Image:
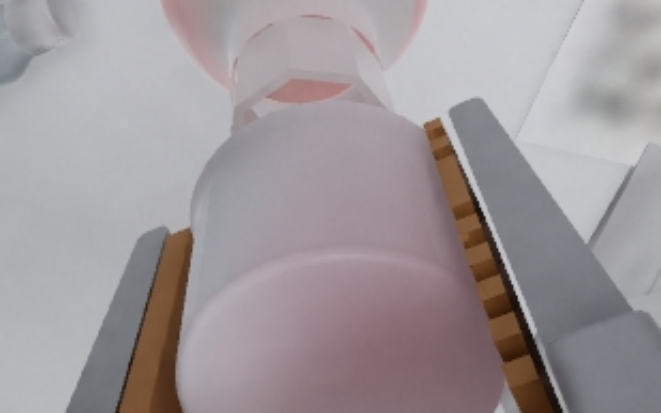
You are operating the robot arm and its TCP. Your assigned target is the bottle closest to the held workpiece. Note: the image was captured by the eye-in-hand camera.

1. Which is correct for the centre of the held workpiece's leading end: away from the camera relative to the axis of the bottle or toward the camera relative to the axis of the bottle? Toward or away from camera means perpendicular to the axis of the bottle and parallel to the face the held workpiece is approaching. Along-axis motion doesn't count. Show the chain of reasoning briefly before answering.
Leading end at (328, 220), bottle at (312, 145)
Gap along the axis ≈ 19.0 mm
Pushed straight on, it lands at (317, 133)
Its miss has a component of 11.5 px toward the camera
Scale that way ≈ 6.19 px/mm
Offset = 11.5 / 6.19 = 1.9 mm
So: toward

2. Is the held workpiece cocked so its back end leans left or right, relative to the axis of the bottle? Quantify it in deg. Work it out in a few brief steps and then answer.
Leading end at (328, 220)
20 mm back along its center line: (342, 364)
If it were straight, that would be at (344, 362)
The difference has a component of 2.4 px left
At about 11.11 px/mm, that's 2.4 / 11.11 = 0.2 mm
Its back end leans asin(0.2 / 20) = 1° that way, so its leading end points right
So: left, 1 deg
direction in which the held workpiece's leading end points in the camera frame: [-0.03, -0.40, 0.92]
